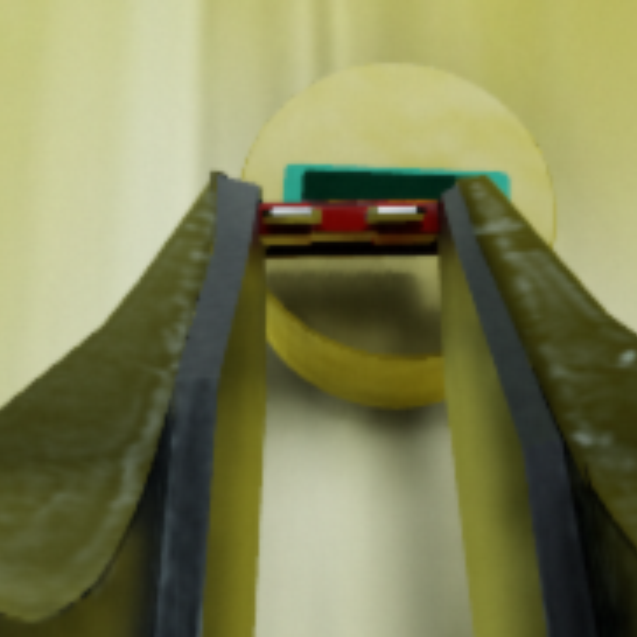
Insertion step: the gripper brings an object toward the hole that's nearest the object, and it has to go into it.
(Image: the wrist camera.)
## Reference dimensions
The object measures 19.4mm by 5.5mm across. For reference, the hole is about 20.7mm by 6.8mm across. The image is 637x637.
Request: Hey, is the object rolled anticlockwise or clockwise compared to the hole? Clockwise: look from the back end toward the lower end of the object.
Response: anticlockwise

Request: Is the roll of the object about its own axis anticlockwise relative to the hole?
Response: yes

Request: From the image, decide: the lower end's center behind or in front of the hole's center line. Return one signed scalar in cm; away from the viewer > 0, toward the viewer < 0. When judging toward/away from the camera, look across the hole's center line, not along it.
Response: -0.84

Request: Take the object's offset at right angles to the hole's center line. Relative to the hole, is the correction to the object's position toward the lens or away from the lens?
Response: Away from the lens

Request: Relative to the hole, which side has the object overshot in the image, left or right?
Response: Left

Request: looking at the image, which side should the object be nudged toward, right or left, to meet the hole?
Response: right

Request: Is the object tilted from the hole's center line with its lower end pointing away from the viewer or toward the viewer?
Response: away

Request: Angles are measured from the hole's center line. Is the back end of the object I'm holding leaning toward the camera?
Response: Yes.

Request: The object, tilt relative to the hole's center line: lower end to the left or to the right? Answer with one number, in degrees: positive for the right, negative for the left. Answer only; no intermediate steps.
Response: -1

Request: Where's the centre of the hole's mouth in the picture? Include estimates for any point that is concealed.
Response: (396, 201)

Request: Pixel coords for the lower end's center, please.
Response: (341, 230)

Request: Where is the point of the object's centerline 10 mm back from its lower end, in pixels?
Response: (342, 220)

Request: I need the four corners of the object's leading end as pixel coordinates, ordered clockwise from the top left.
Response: (244, 204), (437, 201), (439, 256), (245, 259)

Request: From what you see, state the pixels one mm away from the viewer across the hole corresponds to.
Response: 8.5

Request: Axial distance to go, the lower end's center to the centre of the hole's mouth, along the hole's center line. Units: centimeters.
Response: 1.17 cm

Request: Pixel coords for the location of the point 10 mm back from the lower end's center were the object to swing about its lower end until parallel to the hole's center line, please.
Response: (342, 191)

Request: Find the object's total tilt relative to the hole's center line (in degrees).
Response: 16
